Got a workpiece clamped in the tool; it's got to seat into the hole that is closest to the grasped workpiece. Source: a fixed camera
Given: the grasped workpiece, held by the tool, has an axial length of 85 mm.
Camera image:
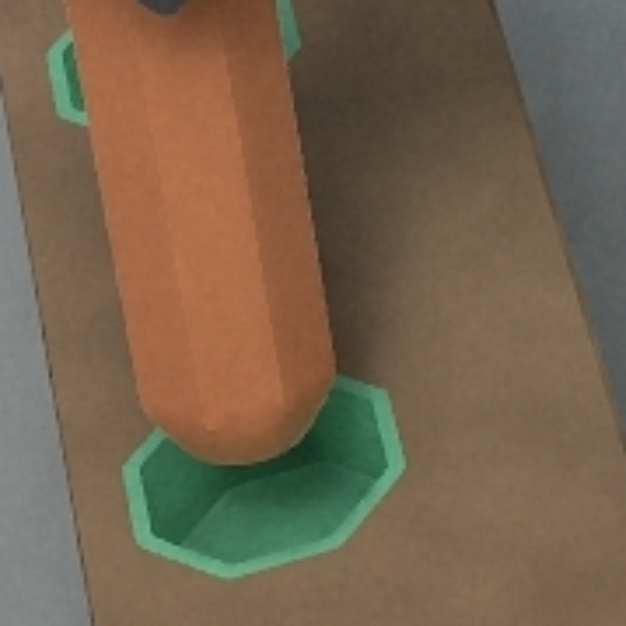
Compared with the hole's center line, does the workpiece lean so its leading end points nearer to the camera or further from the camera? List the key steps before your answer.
Leading end at [246, 433]
30 mm back along its center line: [194, 135]
If it were straight, that would be at [158, 186]
The difference has a component of 44.8 px further from the camera
At about 7.55 px/mm, that's 44.8 / 7.55 = 5.9 mm
Its back end leans asin(5.9 / 30) = 11° that way, so its leading end points nearer to the camera
=> Nearer
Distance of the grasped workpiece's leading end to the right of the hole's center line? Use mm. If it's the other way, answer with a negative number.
-0.4
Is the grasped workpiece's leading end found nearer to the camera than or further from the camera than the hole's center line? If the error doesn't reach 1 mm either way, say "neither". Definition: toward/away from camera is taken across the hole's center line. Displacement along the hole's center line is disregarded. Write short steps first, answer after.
Leading end at [246, 433], hole at [263, 467]
Gap along the axis ≈ 1.6 mm
Pushed straight in, it lands at [250, 446]
Its miss has a component of 24.1 px further from the camera
Scale that way ≈ 7.78 px/mm
Offset = 24.1 / 7.78 = 3.1 mm
=> Further
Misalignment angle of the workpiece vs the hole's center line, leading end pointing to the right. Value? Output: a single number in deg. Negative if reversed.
-8
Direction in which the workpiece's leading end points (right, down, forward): [0.11, 0.86, 0.50]
